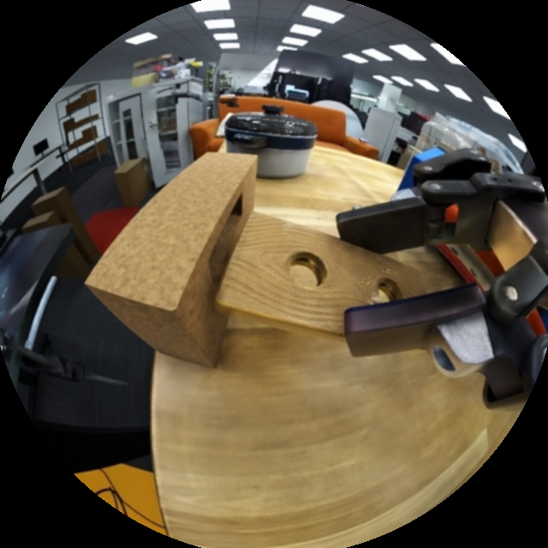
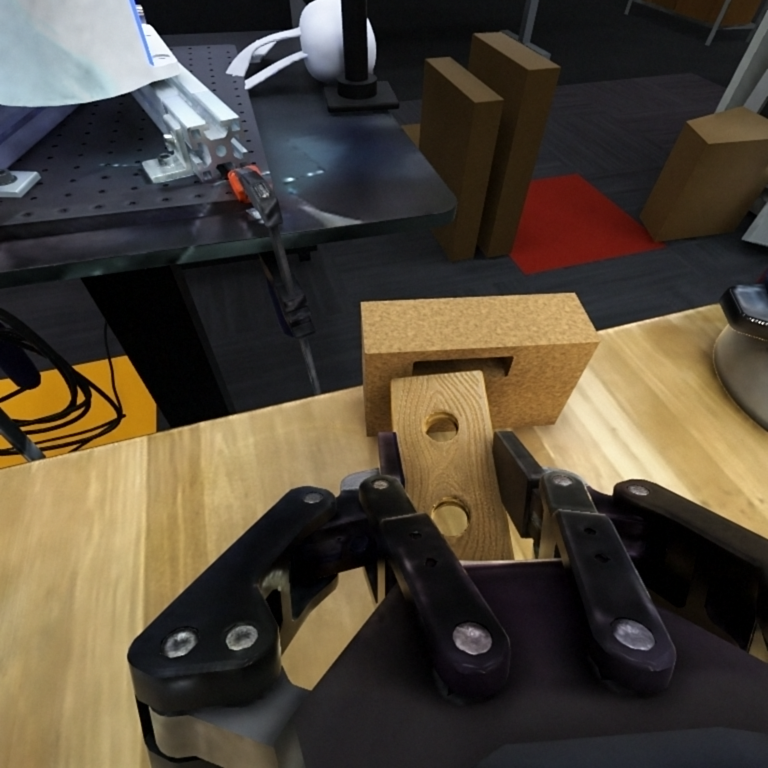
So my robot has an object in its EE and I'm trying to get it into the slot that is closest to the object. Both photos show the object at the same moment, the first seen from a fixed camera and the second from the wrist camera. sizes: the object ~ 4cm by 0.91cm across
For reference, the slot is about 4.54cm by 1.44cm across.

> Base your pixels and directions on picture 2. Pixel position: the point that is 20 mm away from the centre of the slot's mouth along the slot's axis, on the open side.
(471, 404)
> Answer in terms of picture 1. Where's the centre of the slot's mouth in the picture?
(229, 231)
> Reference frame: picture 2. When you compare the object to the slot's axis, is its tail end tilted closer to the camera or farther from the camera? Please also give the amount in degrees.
Farther, 4°
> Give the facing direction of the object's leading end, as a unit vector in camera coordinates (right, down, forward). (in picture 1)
[-0.96, -0.27, -0.05]
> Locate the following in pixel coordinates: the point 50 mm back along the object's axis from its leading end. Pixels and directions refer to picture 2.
(446, 486)
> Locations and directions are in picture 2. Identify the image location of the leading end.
(435, 378)
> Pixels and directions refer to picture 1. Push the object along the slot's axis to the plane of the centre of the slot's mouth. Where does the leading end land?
(219, 252)
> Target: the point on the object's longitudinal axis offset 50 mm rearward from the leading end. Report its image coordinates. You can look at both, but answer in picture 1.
(360, 292)
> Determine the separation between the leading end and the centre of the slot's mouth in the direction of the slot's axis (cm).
0.50 cm
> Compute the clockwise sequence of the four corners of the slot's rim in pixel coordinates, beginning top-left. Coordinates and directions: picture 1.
(242, 190), (242, 215), (213, 287), (207, 260)
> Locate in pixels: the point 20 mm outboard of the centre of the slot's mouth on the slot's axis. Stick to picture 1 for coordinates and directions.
(278, 239)
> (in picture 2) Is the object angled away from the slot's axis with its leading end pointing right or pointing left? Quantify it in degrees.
Right, 5°
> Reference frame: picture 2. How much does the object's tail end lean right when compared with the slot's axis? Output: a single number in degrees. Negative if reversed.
-5
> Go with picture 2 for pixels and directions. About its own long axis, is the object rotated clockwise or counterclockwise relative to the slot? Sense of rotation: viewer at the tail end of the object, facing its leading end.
Counterclockwise
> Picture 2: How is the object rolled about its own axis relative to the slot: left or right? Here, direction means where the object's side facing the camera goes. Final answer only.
Left
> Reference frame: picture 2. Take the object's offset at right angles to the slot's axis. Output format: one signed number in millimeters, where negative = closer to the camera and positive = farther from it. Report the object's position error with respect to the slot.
-4.0
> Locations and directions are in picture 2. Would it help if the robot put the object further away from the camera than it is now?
Yes
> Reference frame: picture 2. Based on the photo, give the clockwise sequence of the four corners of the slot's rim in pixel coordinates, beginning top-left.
(413, 361), (514, 356), (507, 377), (411, 382)
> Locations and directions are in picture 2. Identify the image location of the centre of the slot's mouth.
(461, 369)
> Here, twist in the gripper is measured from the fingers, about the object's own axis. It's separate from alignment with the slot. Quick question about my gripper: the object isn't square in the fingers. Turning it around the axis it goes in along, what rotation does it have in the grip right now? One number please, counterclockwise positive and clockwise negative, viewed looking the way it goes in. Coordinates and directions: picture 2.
9°
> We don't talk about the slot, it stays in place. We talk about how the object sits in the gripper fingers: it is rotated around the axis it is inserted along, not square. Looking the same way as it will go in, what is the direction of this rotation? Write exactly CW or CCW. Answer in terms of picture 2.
CCW
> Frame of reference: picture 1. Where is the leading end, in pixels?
(232, 255)
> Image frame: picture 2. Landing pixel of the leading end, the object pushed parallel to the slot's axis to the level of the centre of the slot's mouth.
(434, 370)
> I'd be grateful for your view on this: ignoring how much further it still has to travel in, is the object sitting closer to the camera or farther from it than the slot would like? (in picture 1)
closer
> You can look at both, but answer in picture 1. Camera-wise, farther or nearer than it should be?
Nearer
